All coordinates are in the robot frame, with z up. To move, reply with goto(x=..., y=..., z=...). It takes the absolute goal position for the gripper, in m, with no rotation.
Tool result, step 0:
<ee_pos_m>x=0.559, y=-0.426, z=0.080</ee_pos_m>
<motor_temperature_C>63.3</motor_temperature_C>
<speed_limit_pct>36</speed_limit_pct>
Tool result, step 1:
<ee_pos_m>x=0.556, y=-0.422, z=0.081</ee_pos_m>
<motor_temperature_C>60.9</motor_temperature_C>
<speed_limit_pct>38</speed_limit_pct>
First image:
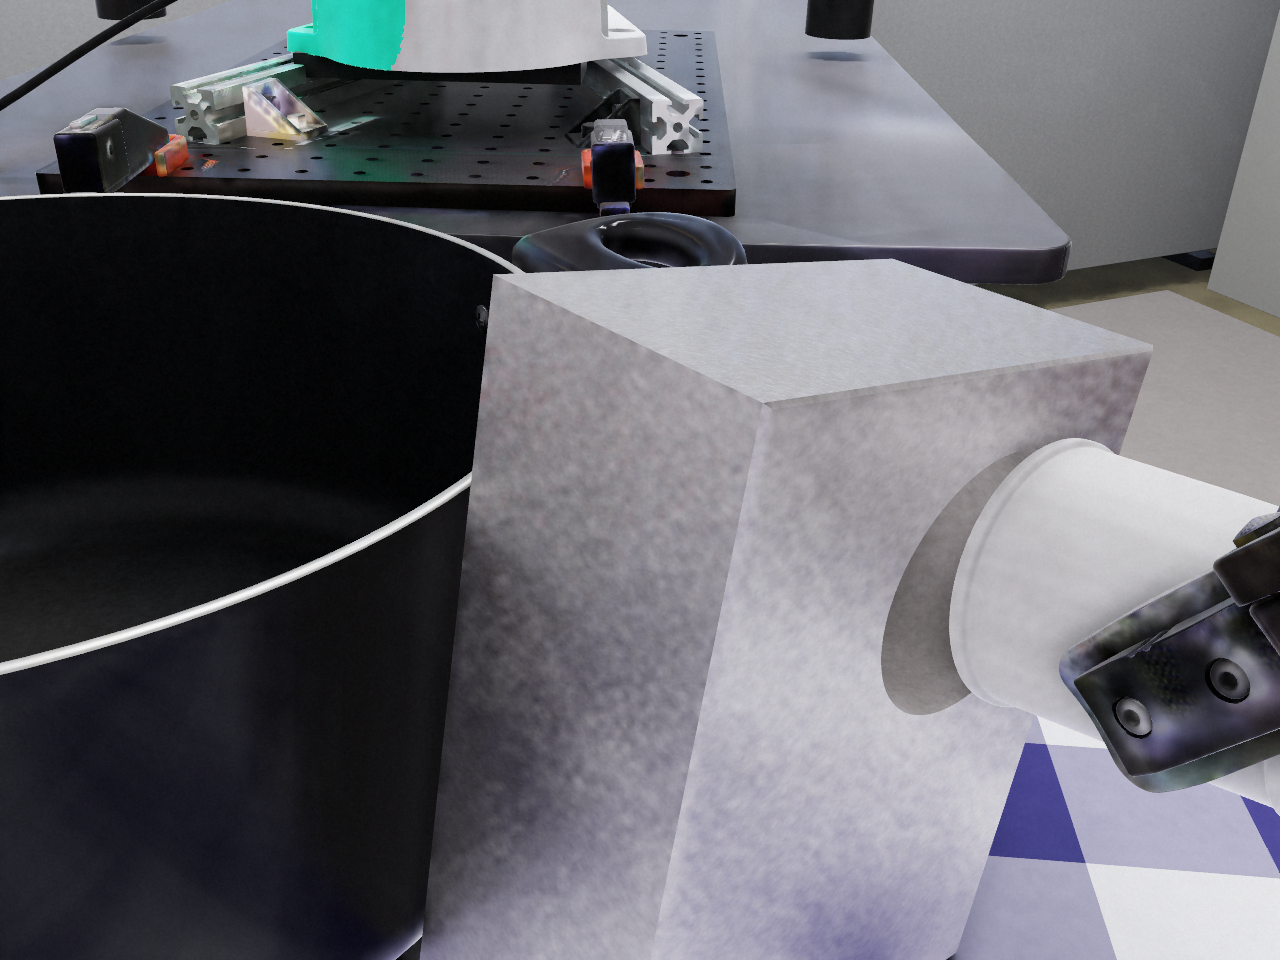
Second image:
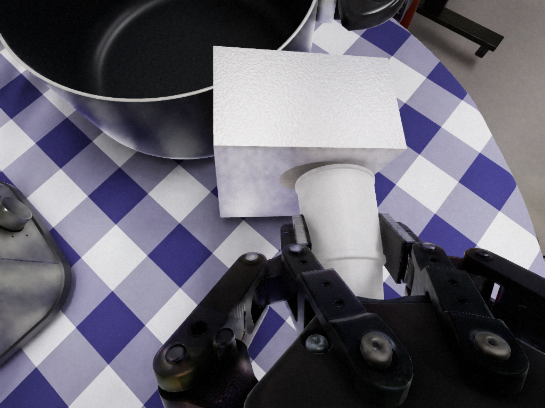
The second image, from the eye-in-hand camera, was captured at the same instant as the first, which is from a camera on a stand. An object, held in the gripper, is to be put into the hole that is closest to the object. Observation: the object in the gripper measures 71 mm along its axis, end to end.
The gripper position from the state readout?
x=0.556, y=-0.422, z=0.081
